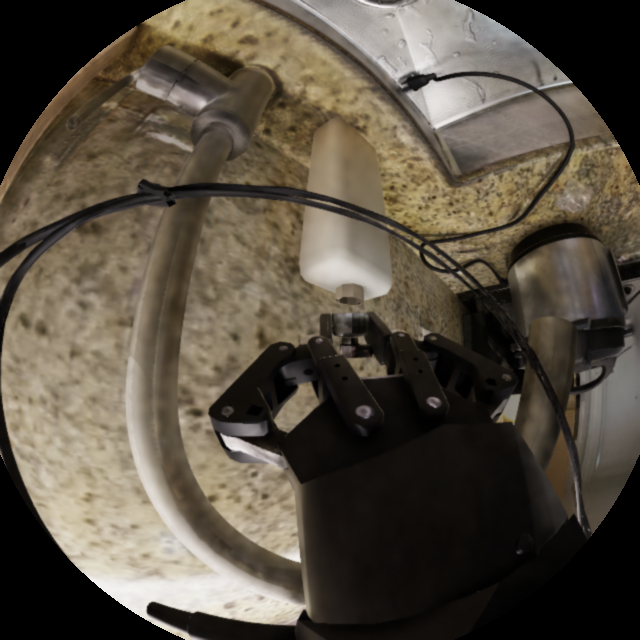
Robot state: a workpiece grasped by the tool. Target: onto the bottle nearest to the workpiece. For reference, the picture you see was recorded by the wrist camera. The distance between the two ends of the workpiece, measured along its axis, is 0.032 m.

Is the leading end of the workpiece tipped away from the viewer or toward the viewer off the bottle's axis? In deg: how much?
18.3° toward
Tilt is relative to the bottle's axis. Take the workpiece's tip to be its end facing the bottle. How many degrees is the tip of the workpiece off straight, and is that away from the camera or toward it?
18.3°, toward the camera
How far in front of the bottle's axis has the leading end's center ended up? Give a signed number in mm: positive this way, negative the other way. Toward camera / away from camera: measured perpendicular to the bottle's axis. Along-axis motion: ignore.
0.2
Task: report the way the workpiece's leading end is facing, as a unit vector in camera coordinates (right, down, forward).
[0.00, -1.00, -0.06]
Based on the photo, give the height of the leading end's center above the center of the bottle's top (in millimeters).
8.2
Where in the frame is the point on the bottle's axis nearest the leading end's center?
[349, 312]
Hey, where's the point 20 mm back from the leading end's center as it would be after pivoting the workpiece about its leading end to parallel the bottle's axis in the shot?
[349, 341]
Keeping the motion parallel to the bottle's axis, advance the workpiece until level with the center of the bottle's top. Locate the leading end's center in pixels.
[350, 300]
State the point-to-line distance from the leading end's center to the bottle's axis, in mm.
0.3
